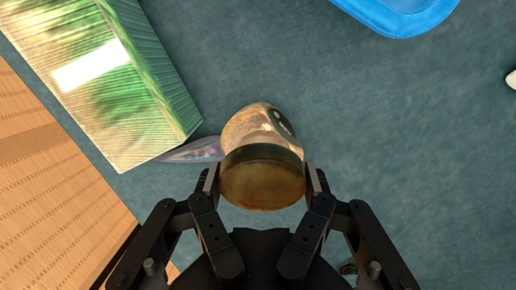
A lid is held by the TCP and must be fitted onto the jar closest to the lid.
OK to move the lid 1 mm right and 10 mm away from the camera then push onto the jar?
Not yet. Swing the lid's back end 26° towards the camera, pivoting on its leading end. Then make that move, and slide it straight on.

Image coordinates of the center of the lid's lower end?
(262, 171)

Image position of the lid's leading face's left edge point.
(221, 171)

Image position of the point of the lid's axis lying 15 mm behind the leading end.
(262, 186)

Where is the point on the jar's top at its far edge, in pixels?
(263, 191)

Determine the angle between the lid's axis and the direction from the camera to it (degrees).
51°

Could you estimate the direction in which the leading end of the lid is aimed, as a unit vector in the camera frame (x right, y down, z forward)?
[0.02, -0.71, 0.71]

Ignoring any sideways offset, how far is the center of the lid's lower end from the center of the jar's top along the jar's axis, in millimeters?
36 mm

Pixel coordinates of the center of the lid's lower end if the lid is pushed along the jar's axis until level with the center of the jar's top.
(262, 154)

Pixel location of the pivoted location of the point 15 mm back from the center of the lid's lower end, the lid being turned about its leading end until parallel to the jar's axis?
(262, 180)
